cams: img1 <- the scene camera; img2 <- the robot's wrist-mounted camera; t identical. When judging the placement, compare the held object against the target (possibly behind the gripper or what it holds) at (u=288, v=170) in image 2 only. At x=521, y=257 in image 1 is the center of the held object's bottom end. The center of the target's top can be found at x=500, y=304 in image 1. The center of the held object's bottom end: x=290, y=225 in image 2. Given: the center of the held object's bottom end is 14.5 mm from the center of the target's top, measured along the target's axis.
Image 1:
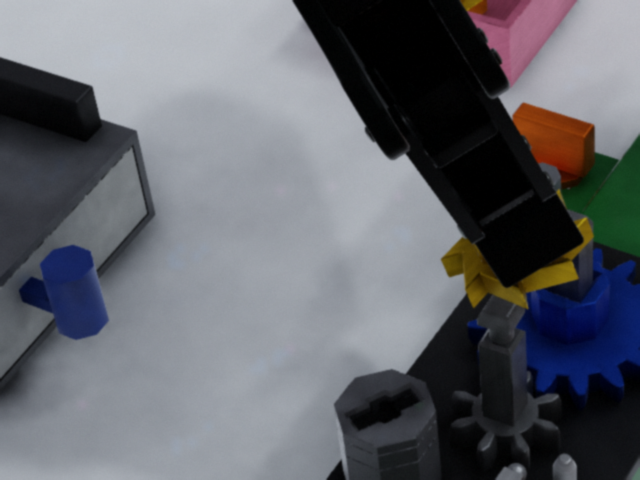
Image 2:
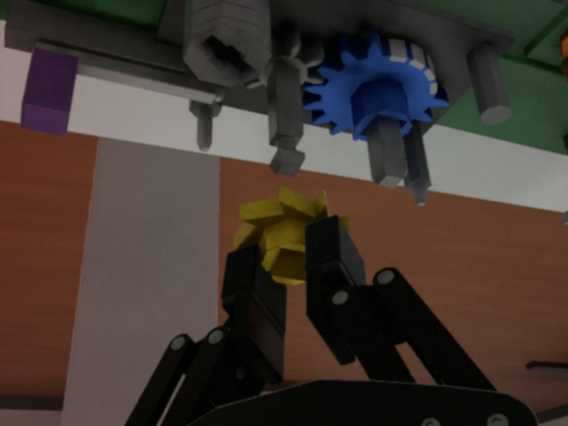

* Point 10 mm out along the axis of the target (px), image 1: x=499, y=271
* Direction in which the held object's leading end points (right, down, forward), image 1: [0.36, 0.70, 0.62]
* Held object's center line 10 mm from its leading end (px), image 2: x=291, y=253
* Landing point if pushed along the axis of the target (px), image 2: x=288, y=180
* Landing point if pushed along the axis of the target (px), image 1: x=522, y=305

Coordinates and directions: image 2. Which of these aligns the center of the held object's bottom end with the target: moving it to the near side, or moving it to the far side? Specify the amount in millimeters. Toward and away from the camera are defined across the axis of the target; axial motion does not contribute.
Near side, 4.7 mm

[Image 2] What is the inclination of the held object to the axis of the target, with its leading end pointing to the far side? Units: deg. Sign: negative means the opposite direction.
15

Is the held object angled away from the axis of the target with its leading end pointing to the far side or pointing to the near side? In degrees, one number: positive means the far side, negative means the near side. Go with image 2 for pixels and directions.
15

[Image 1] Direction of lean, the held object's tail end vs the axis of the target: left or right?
Left
